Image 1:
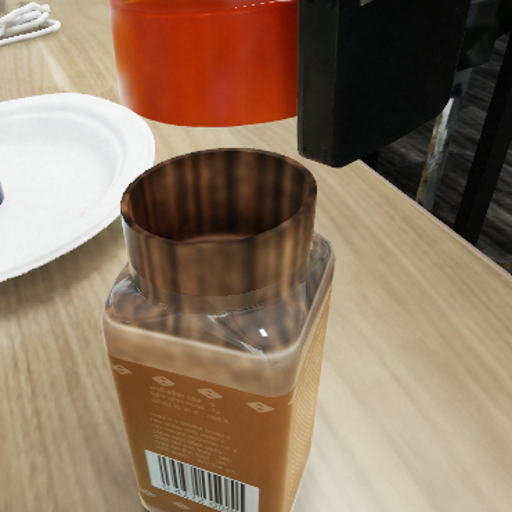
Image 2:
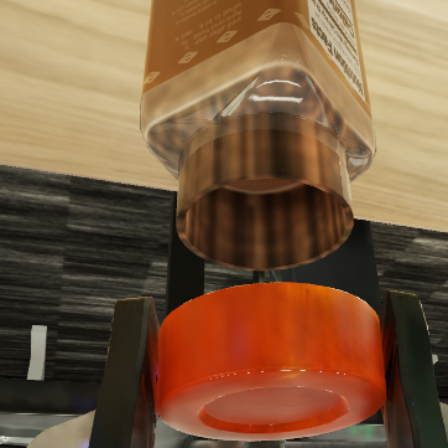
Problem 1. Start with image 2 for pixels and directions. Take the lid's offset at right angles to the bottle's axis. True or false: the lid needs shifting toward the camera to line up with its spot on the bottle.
True
